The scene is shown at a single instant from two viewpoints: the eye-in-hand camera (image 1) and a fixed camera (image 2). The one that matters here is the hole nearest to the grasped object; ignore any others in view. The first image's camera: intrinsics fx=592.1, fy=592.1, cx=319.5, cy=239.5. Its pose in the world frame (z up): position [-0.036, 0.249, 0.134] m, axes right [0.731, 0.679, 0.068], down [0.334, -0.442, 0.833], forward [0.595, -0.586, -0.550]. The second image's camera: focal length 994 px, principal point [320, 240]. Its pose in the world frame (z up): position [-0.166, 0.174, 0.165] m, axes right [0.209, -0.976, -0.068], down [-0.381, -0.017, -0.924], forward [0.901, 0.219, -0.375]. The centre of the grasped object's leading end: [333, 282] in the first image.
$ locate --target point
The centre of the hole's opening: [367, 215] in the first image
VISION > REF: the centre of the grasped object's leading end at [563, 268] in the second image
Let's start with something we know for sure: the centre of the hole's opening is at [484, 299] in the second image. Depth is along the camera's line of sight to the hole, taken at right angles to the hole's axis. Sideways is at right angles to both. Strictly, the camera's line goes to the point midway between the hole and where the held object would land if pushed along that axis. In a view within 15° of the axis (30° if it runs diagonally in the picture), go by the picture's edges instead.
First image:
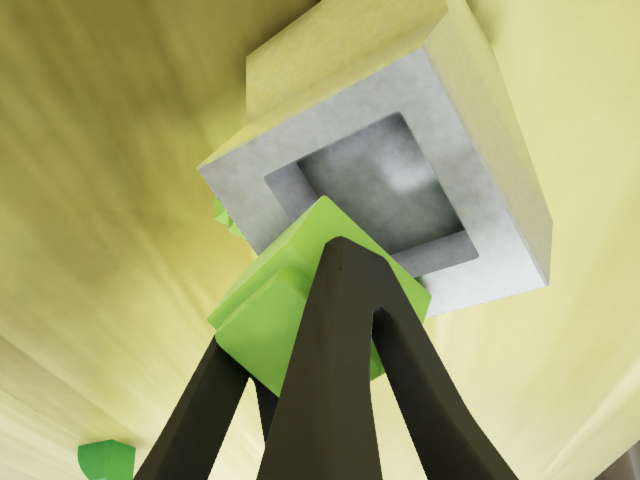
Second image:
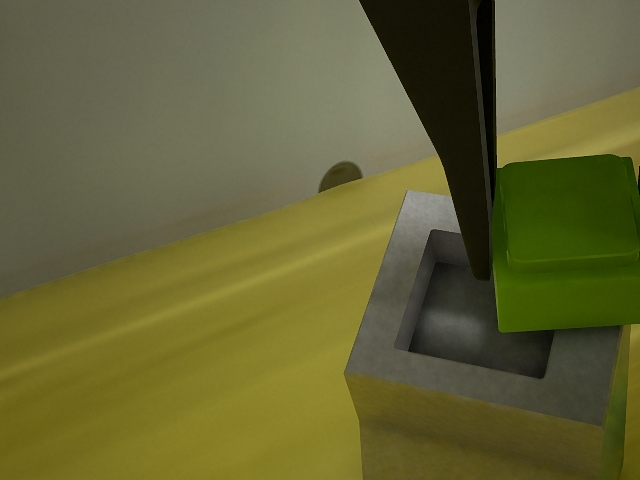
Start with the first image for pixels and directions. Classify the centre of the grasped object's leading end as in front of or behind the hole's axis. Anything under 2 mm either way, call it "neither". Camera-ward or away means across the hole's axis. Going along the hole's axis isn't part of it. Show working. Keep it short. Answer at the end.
The first image: leading end at [333, 282], hole at [367, 215]
The second image: leading end at [563, 268], hole at [484, 299]
Let g be the gap along the axis, d the offset away from the first image's camera, and s the offset to the right in the first image
s ≈ 0.6 mm
In the first image it looks 16.7 mm out along the axis: 0.56 g + 0.83 d = 16.7
In the second image it looks 18.5 mm across the axis (right is positive): 0.95 d - 0.31 s = 18.5
Solving: g = 0.7 mm, d = 19.7 mm
Answer: behind
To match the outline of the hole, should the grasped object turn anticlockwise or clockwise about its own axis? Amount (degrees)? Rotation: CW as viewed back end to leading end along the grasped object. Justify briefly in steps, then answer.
Across its leading end, its midline runs from [281, 234] to [384, 328]
Matched to the hole, that would run from [295, 225] to [368, 335]
So it's rolled about 17° anticlockwise
Answer: 17° clockwise
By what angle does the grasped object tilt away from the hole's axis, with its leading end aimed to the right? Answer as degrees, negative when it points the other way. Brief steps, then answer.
Leading end at [333, 282]
10 mm back along its center line: [318, 309]
If it were straight, that would be at [318, 309]
The difference has a component of 0.1 px to the left
At about 4.76 px/mm, that's 0.1 / 4.76 = 0.0 mm
Its back end leans asin(0.0 / 10) = 0° that way
Answer: 0
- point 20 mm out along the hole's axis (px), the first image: [336, 270]
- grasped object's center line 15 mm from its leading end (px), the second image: [566, 230]
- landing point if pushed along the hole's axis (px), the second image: [563, 270]
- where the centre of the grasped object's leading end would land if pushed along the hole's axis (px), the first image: [334, 280]
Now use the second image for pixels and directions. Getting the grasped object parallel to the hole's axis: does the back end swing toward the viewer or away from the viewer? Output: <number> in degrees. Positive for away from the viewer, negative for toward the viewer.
0
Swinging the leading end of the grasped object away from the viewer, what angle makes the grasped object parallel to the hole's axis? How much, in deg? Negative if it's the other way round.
0
